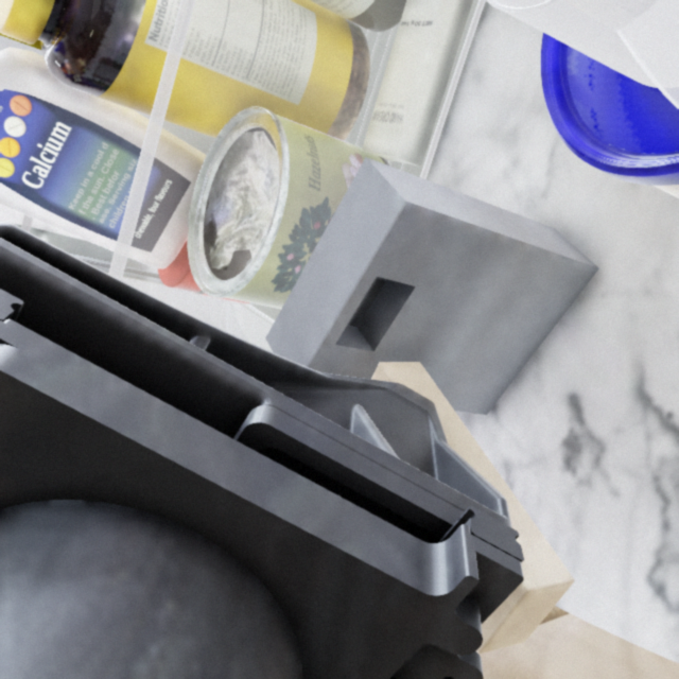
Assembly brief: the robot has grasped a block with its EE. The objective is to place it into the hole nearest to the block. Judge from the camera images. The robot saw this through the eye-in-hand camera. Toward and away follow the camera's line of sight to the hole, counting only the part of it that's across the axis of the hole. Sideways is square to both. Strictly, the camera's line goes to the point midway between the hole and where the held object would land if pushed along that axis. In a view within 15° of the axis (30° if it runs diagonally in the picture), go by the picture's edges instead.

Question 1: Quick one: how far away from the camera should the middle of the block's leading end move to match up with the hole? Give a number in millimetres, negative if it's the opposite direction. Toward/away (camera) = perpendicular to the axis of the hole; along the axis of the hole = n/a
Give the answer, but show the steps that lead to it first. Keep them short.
Leading end at [384, 393], hole at [375, 315]
Gap along the axis ≈ 18.5 mm
Pushed straight in, it lands at [358, 353]
Its miss has a component of 22.1 px further from the camera
Scale that way ≈ 2.18 px/mm
Offset = 22.1 / 2.18 = 10.1 mm
So: -10.1
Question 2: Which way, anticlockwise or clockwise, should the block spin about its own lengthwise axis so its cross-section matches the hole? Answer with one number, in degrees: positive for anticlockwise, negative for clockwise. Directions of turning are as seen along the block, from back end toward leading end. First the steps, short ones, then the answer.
Across its leading end, its midline runs from [363, 394] to [404, 392]
Matched to the hole, that would run from [365, 390] to [402, 395]
So it's rolled about 10° anticlockwise
So: -10
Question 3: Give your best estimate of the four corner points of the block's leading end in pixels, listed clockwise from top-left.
[378, 361], [420, 361], [389, 422], [349, 424]
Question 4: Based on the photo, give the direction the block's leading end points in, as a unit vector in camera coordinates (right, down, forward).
[-0.39, -0.63, 0.68]
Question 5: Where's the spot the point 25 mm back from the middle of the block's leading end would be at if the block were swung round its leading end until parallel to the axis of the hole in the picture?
[423, 455]
